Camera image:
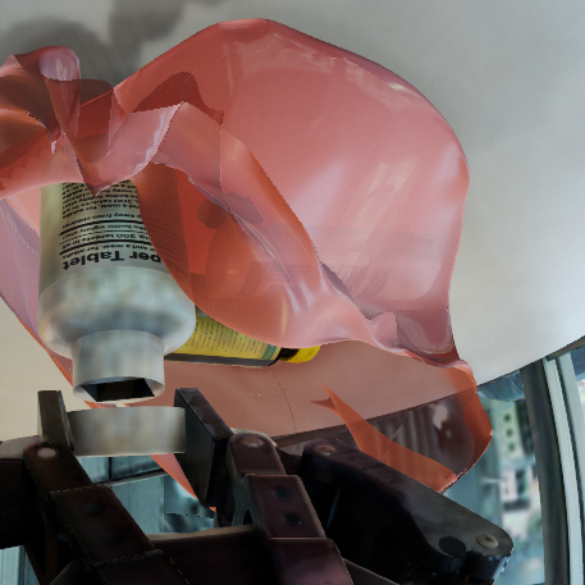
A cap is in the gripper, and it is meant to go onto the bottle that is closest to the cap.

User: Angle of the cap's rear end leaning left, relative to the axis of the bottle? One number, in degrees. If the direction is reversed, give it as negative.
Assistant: -0.7
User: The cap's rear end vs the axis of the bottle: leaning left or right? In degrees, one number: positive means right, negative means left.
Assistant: 0.7
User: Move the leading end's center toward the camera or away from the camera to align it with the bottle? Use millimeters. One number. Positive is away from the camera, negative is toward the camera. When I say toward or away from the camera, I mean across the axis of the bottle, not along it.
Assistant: 12.8
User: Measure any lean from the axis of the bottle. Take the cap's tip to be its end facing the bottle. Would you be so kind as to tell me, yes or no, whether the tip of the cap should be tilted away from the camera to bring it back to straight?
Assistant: Yes
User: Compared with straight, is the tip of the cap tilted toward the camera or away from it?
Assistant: The tip is tilted 9.6° toward the camera.
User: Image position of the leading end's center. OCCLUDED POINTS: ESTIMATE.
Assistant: x=120, y=413
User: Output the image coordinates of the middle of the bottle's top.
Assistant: x=119, y=391
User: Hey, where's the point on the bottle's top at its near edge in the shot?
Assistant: x=118, y=376
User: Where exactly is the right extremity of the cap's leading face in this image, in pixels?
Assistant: x=184, y=410
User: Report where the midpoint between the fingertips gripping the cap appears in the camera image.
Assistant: x=116, y=417
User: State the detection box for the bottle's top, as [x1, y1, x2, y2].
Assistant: [73, 376, 164, 403]
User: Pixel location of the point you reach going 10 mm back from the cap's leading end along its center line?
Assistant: x=121, y=446
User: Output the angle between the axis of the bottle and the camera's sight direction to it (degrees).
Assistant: 73.1
